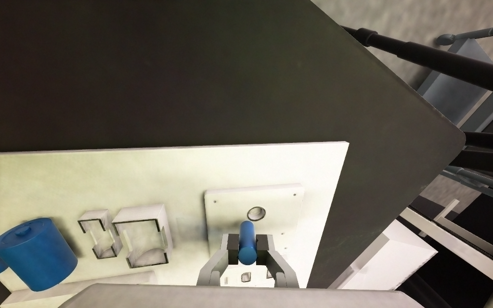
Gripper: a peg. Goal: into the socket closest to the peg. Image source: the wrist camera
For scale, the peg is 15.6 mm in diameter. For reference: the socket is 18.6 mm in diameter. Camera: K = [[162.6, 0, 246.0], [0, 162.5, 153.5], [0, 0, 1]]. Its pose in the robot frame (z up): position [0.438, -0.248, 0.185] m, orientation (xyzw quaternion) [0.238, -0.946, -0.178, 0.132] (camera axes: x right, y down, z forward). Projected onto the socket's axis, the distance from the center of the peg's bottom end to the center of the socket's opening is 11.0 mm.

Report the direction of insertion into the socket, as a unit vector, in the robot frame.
[0.00, 0.00, -1.00]

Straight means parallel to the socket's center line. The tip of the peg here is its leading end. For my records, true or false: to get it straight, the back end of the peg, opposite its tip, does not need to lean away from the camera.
False

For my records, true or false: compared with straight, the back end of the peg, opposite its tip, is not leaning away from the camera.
True

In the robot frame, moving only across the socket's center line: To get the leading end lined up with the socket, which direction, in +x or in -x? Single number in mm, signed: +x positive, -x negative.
-7.6

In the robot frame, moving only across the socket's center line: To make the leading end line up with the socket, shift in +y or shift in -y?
-y

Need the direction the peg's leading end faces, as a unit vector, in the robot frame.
[-0.33, 0.27, -0.91]

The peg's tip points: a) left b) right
b

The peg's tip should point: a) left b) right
a

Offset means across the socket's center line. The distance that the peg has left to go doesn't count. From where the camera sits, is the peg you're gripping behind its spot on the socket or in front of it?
Behind

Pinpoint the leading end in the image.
[246, 227]

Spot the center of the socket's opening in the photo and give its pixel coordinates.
[256, 214]

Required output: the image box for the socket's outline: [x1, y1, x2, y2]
[248, 207, 264, 220]

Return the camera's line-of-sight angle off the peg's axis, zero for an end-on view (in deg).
25°

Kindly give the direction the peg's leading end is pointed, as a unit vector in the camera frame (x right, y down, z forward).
[-0.01, -0.01, 1.00]

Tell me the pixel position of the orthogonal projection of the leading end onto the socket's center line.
[258, 221]

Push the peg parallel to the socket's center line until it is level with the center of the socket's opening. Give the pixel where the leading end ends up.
[245, 219]

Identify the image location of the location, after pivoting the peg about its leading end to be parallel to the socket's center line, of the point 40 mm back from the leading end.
[254, 264]
